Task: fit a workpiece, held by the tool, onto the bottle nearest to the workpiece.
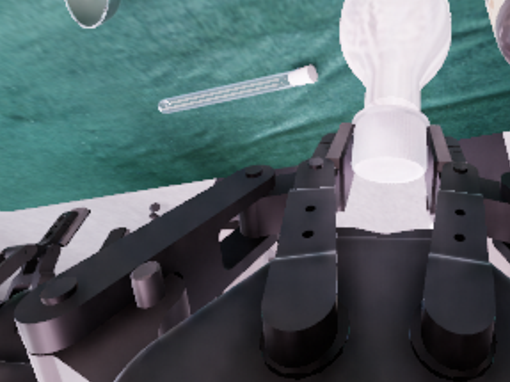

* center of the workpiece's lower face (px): (391, 124)
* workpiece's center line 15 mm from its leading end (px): (389, 155)
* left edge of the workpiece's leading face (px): (352, 123)
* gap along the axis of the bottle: 5.3 mm
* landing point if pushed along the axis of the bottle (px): (391, 116)

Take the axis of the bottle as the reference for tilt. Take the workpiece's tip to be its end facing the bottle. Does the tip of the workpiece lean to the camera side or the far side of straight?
It leans to the camera side, by 10°.

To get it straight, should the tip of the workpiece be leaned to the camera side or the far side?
Lean it 10° to the far side.
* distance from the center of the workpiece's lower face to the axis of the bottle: 0.4 mm
